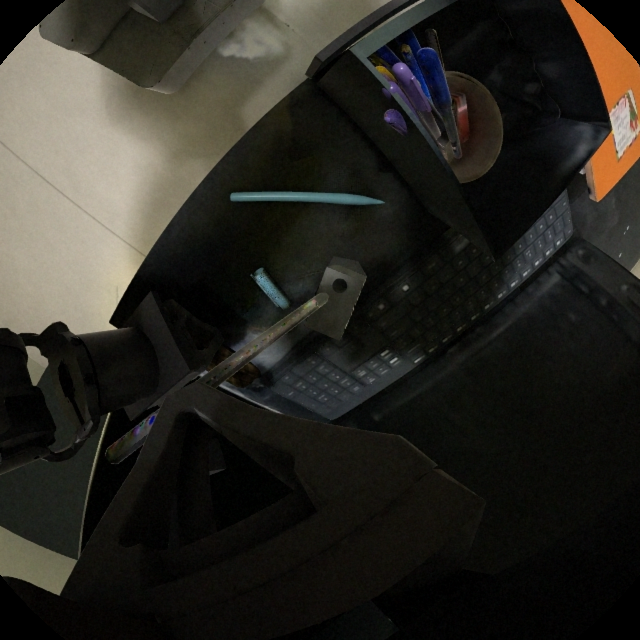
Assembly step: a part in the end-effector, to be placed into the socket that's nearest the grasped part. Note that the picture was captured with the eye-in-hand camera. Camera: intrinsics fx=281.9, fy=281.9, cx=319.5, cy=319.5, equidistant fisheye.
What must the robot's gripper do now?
Swing the part's tail end 20.1° right and 14.7° up in the image, pivoting on its leading end. Shift the part 3.7 mm right and 2.7 mm up in the image. Then push it straight in.
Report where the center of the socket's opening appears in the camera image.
(339, 285)
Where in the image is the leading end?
(325, 296)
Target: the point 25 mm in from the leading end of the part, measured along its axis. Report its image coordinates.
(300, 314)
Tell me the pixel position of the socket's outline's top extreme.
(339, 278)
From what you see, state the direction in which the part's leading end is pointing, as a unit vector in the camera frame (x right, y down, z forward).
[0.52, -0.43, 0.74]
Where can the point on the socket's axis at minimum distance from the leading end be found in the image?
(331, 291)
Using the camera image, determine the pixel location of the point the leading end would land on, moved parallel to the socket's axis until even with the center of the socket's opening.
(334, 289)
